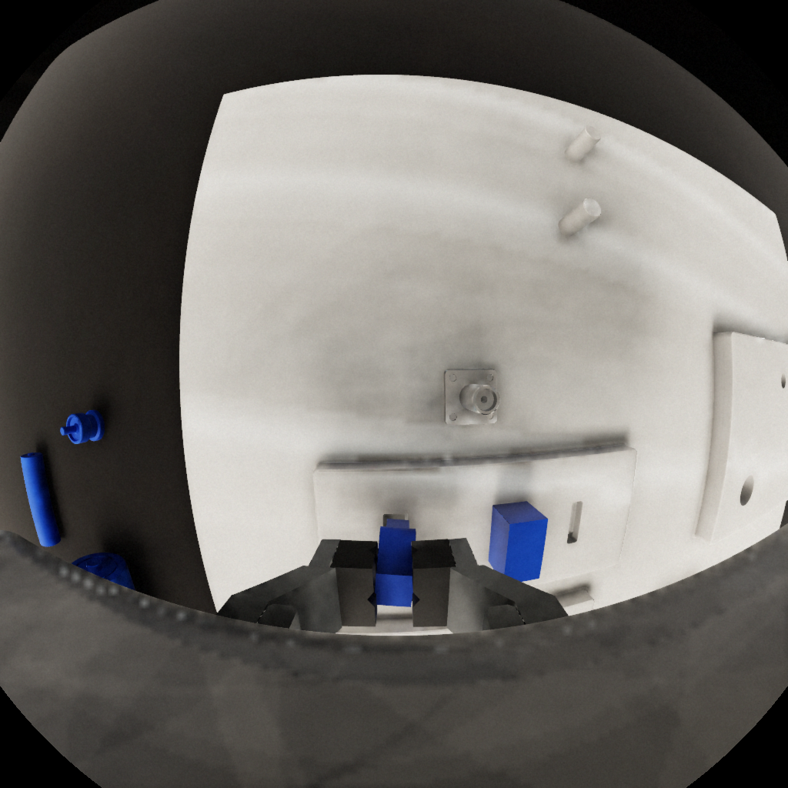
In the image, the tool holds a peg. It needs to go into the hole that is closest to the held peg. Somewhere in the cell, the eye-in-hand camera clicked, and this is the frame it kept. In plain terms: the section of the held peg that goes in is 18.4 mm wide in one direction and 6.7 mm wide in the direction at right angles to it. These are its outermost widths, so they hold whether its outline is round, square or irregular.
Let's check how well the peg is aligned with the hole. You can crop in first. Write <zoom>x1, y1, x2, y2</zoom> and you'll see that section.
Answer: <zoom>320, 480, 450, 610</zoom>
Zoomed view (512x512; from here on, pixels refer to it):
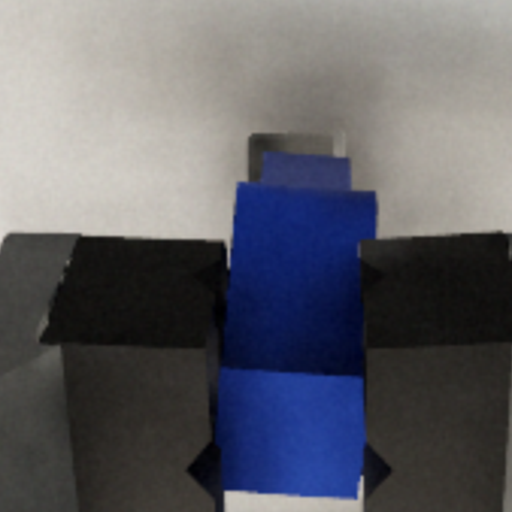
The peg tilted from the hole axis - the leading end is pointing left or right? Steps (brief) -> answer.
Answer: Leading end at (298, 258)
20 mm back along its center line: (292, 393)
If it were straight, that would be at (312, 397)
The difference has a component of 19.7 px left
At about 15.39 px/mm, that's 19.7 / 15.39 = 1.3 mm
Its tail end leans asin(1.3 / 20) = 4° that way, so its leading end points right
=> right
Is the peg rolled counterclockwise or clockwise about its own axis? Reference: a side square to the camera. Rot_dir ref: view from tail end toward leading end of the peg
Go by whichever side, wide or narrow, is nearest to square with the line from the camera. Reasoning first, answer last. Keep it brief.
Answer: Across its leading end, its midline runs from (255, 255) to (340, 261)
Square to the camera, that would run from (255, 256) to (340, 260)
So it's rolled about 2° clockwise
=> clockwise
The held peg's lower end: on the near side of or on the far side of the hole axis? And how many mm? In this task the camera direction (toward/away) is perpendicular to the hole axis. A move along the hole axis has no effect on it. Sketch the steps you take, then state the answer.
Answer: Leading end at (298, 258), hole at (297, 240)
Gap along the axis ≈ 2.9 mm
Pushed straight in, it lands at (296, 242)
Its miss has a component of 1.3 px to the far side
Scale that way ≈ 10.65 px/mm
Offset = 1.3 / 10.65 = 0.1 mm
=> 0.1 mm to the far side
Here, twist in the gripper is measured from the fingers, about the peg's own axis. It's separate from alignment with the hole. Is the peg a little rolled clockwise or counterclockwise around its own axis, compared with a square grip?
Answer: clockwise
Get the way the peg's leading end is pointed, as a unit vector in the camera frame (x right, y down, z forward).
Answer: [0.02, -0.03, 1.00]
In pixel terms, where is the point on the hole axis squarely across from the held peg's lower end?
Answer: (299, 257)
